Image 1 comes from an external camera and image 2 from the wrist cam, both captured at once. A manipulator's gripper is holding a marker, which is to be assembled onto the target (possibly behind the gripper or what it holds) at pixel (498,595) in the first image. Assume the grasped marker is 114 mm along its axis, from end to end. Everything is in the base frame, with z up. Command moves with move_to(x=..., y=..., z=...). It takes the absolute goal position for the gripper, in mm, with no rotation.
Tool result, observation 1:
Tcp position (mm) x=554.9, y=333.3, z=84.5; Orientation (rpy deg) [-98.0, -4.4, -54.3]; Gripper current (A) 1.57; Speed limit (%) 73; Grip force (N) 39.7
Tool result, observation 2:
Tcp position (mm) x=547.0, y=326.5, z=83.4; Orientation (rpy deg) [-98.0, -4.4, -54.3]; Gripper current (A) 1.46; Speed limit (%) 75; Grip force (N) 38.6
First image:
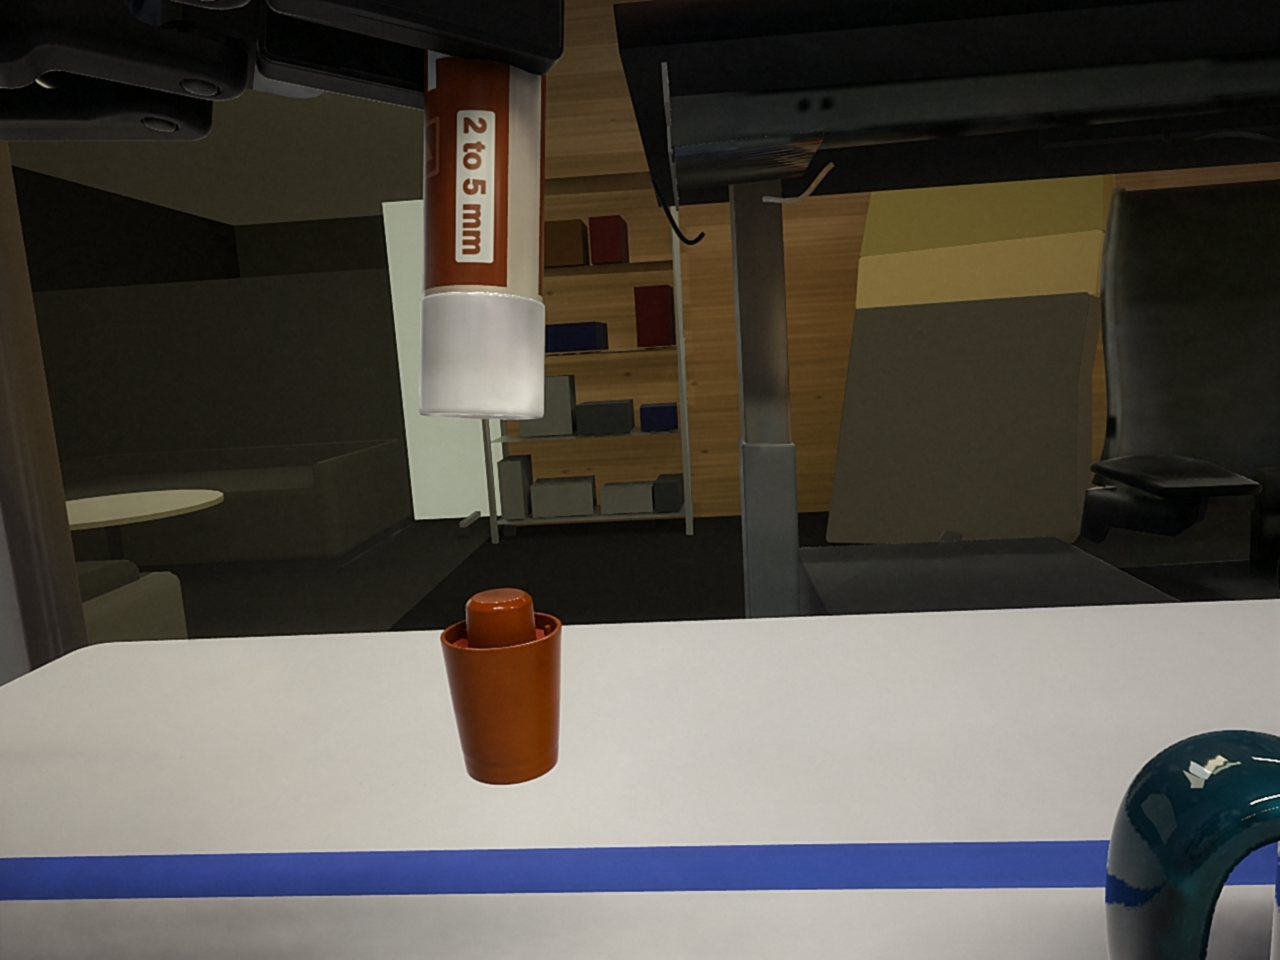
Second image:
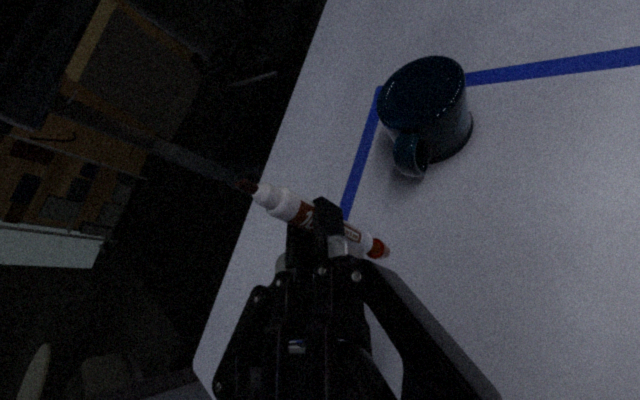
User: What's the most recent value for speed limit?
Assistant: 75%
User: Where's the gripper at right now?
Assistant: x=547.0, y=326.5, z=83.4
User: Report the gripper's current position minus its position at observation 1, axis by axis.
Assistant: x=-7.9, y=-6.8, z=-1.1
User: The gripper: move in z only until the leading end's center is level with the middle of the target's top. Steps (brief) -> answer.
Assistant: Now at x=547.0, y=326.5, z=83.4
Move by x=0.0, y=0.0, z=-28.2
x: 547.0 + 0.0 = 547.0
y: 326.5 + 0.0 = 326.5
z: 83.4 - 28.2 = 55.2
=> move_to(x=547.0, y=326.5, z=55.2)
